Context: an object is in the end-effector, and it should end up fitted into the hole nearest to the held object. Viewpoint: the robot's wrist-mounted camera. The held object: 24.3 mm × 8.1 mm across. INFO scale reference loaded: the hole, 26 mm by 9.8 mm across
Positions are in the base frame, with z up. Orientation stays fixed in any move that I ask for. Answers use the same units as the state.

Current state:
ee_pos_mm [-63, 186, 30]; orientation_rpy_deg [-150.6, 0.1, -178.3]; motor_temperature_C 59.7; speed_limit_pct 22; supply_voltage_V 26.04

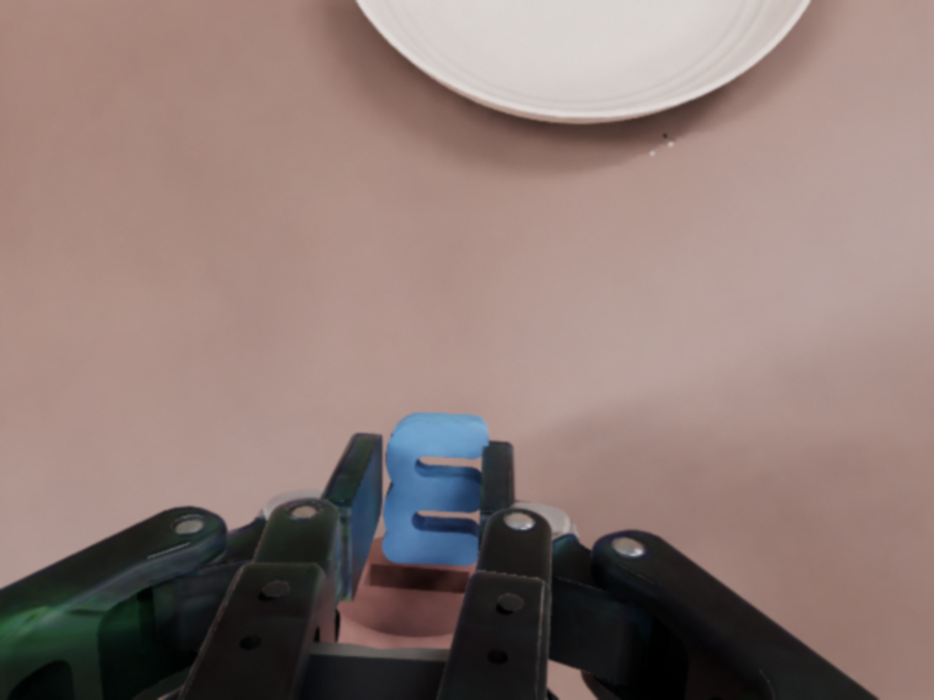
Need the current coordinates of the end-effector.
[-63, 186, 30]
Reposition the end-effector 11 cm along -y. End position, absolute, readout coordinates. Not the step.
[-63, 76, 30]
